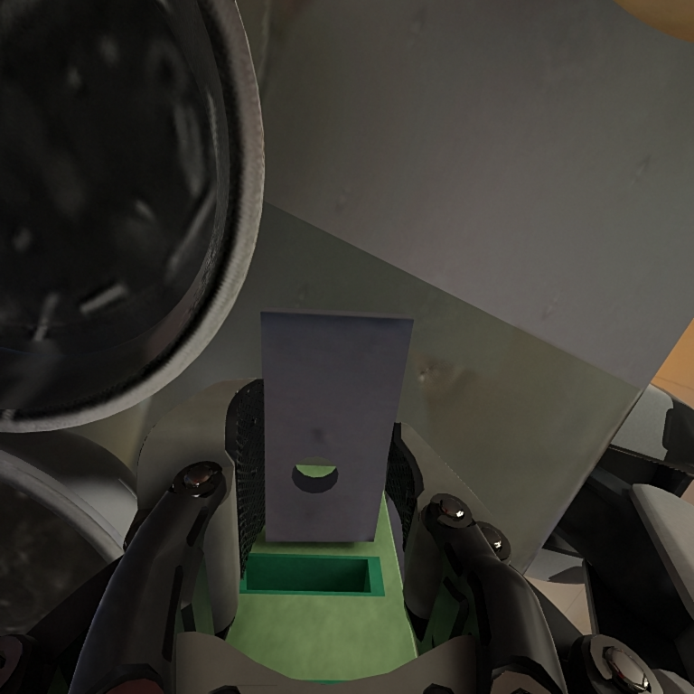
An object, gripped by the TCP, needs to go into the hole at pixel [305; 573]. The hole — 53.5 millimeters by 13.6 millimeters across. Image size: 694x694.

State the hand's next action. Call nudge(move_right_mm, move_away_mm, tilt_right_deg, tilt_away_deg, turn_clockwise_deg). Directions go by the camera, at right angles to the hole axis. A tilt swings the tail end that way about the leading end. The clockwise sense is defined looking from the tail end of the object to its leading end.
nudge(-5.5, -14.4, 1, 4, 1)
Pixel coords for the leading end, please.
x=320, y=532
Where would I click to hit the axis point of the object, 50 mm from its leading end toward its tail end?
x=324, y=441
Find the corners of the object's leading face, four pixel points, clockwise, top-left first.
x=269, y=522, x=371, y=523, x=374, y=541, x=265, y=541
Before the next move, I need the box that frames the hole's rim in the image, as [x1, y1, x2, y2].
[235, 555, 371, 592]
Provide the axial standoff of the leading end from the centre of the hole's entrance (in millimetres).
5.7 mm
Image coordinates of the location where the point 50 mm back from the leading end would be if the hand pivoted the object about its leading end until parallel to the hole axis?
x=327, y=437
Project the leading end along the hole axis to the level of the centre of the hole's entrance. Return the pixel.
x=320, y=541
